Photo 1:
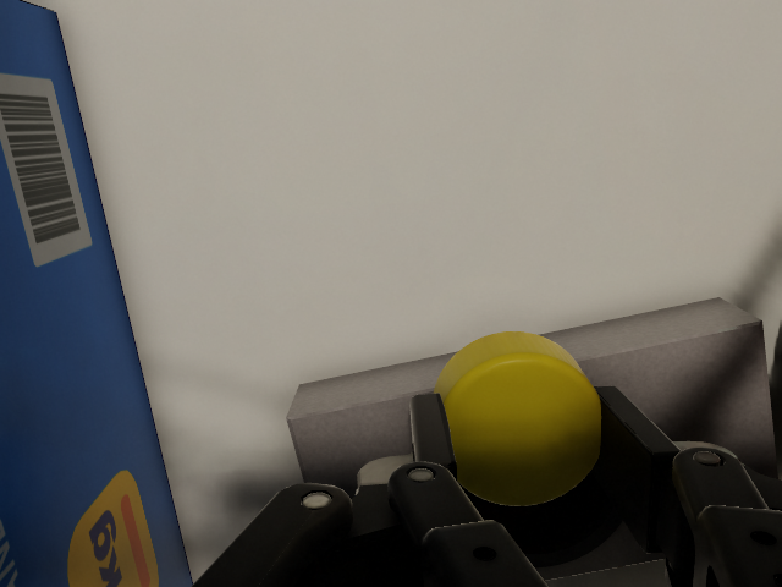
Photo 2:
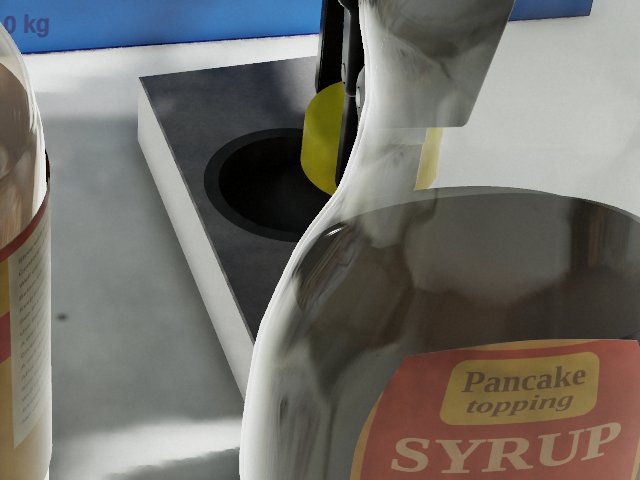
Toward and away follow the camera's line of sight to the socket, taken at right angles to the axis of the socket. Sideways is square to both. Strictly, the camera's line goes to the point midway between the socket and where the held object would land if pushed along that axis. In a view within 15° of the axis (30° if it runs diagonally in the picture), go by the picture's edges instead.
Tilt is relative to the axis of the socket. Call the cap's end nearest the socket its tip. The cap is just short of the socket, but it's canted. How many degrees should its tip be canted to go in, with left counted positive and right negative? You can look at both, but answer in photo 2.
+1.7°
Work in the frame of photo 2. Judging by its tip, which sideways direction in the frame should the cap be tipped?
Left
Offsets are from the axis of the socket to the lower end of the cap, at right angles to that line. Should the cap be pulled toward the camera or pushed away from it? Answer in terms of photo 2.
pulled
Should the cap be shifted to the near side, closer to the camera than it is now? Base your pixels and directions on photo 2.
Yes
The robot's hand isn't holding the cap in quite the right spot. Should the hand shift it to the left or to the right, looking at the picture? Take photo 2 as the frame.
It should shift it to the left.
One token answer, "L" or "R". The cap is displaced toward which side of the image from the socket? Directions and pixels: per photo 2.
R
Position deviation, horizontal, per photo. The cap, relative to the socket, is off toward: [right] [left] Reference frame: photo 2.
Right
